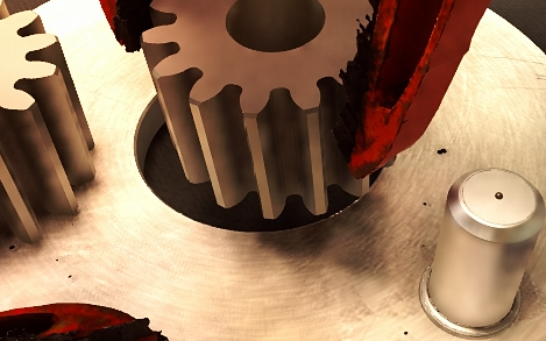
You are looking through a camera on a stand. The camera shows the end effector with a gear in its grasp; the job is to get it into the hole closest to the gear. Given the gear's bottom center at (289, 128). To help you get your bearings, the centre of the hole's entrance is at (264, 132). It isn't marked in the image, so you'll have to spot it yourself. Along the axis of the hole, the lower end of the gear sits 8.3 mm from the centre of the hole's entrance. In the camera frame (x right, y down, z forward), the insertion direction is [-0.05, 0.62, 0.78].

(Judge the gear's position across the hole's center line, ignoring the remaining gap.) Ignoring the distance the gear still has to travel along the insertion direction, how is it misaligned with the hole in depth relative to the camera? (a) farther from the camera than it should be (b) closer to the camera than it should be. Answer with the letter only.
b
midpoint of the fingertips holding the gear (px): (260, 95)
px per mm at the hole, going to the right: 5.0
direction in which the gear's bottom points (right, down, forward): [0.00, 0.57, 0.82]

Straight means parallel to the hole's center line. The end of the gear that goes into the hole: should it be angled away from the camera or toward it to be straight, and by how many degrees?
Toward the camera, 3°

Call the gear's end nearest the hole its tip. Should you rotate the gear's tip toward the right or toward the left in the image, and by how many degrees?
Toward the left, 3°
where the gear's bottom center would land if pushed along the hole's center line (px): (290, 159)
